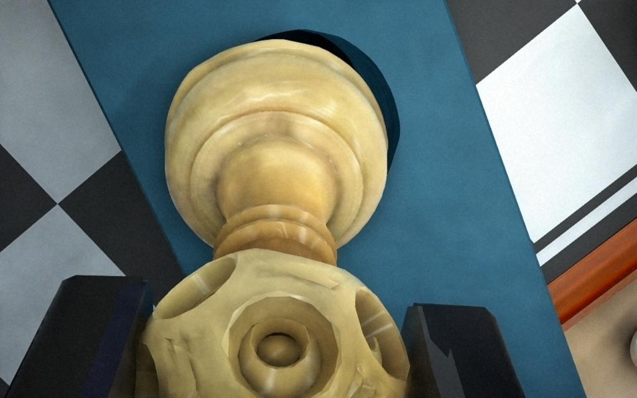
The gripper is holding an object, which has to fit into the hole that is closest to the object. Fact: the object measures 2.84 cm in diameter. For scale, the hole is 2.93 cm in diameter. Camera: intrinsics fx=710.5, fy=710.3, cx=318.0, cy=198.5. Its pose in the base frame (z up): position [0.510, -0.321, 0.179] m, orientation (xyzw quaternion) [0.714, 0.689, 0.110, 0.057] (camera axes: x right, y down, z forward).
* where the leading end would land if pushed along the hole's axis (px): (273, 130)
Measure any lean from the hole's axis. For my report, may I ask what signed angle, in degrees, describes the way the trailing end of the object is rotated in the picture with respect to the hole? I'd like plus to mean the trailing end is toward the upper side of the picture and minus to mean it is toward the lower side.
-17.5°
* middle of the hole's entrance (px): (300, 132)
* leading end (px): (275, 143)
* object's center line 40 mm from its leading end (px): (268, 363)
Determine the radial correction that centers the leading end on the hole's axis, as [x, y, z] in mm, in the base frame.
[0.5, 3.8, 0.0]
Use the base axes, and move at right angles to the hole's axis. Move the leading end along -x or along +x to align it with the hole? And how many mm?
+x, 0.5 mm
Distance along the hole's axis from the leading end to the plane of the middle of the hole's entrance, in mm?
Hard to tell from nearly end-on: roughly 10 to 21 mm. A look from the side would help.
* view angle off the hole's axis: 8.7 degrees
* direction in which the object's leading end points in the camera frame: [-0.04, -0.51, 0.86]
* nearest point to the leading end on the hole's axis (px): (305, 146)
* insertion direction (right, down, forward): [-0.08, -0.23, 0.97]
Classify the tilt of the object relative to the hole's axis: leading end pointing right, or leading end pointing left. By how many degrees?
right, 2.2 degrees
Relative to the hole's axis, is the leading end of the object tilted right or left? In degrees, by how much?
right, 2.2 degrees
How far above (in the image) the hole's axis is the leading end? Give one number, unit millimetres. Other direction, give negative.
0.4
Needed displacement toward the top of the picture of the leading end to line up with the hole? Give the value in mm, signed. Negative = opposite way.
-0.4
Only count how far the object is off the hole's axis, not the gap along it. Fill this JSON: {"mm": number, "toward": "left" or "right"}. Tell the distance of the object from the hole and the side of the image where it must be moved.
{"mm": 3.9, "toward": "right"}
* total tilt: 17.6 degrees
